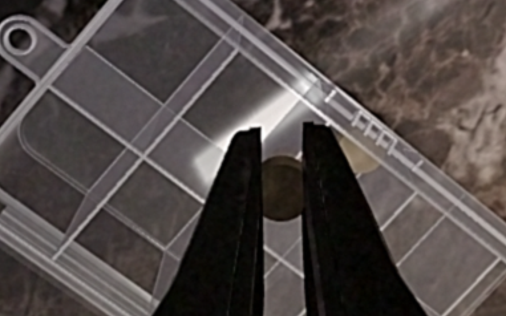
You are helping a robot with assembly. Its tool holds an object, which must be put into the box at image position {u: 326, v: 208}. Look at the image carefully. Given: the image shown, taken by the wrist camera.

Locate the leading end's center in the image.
[281, 178]
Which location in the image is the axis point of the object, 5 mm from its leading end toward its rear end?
[281, 196]
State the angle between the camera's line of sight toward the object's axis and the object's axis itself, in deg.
37
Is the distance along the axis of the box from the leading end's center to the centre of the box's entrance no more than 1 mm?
No
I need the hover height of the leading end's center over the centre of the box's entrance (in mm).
4.1
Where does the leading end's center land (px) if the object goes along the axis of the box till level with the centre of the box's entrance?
[281, 164]
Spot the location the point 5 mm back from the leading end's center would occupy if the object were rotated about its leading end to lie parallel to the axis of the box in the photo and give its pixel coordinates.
[281, 196]
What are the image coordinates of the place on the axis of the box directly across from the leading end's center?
[328, 223]
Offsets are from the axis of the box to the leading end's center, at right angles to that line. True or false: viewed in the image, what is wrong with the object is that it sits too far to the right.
False
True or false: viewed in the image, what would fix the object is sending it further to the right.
True
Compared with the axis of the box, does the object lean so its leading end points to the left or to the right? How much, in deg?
0°
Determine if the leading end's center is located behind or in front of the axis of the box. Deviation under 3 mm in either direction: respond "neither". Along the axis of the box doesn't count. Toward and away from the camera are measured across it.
In front
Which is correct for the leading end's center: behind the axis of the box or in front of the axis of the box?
In front
